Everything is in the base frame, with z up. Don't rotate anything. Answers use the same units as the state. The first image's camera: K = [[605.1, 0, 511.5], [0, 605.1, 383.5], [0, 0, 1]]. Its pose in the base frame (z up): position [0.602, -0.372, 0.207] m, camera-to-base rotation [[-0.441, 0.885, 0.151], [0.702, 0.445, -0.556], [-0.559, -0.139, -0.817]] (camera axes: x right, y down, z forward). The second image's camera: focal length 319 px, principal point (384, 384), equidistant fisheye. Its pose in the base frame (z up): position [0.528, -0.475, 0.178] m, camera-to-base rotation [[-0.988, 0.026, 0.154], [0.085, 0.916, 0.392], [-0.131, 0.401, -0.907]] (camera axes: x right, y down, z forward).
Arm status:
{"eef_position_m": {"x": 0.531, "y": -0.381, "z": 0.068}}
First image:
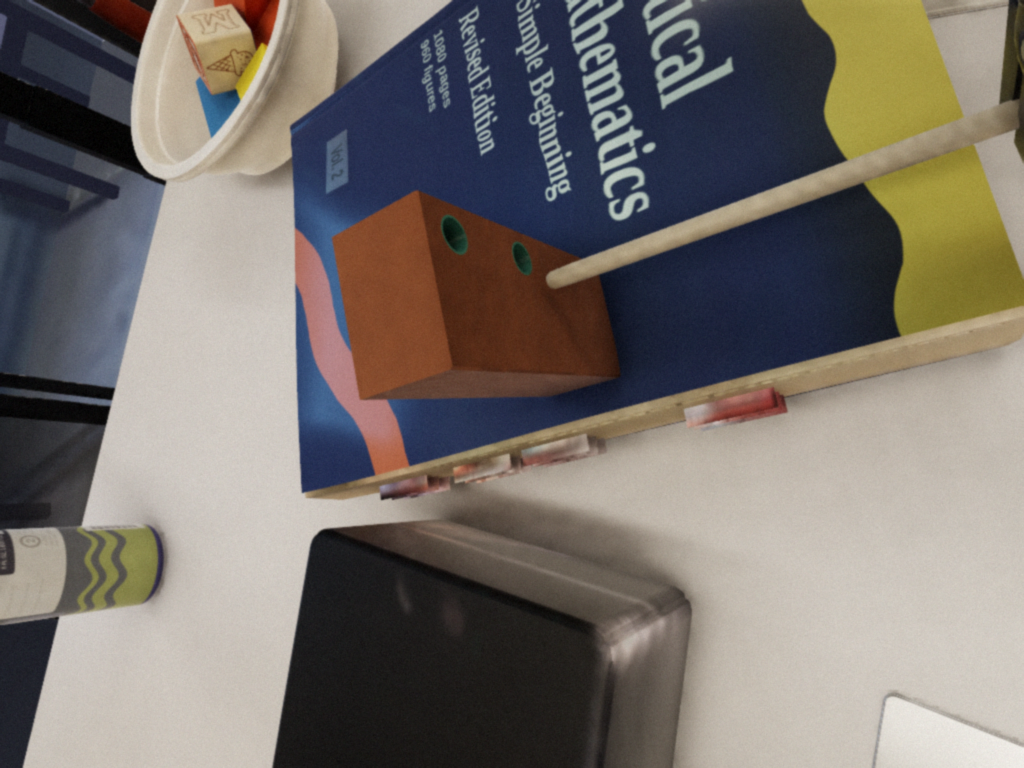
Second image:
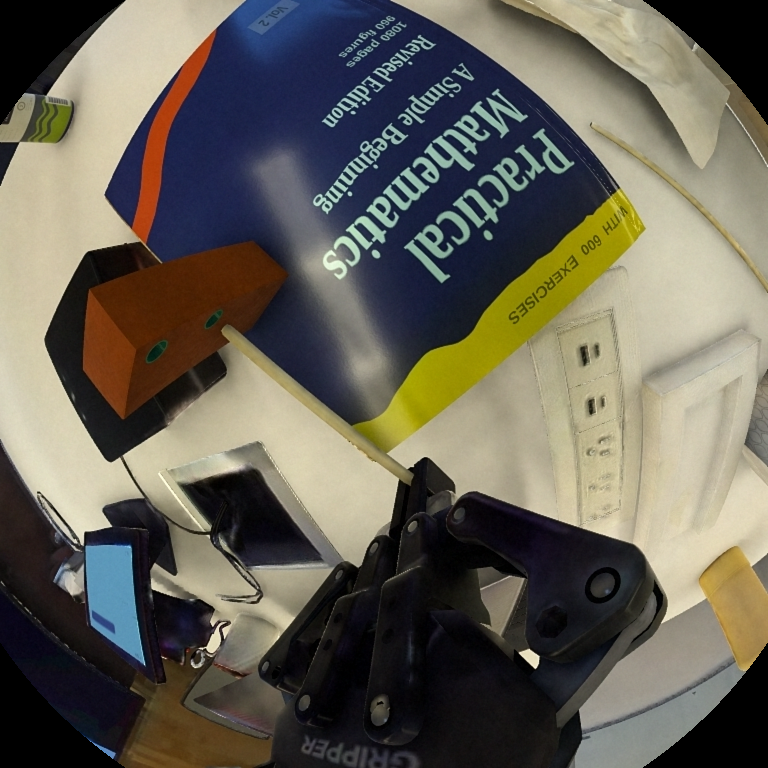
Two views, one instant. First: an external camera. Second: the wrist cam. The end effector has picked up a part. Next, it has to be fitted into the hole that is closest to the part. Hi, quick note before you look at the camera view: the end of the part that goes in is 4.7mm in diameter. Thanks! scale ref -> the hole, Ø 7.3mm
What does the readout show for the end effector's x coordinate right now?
0.531

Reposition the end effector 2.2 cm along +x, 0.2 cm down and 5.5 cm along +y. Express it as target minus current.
{"x": 0.022, "y": 0.055, "z": -0.002}
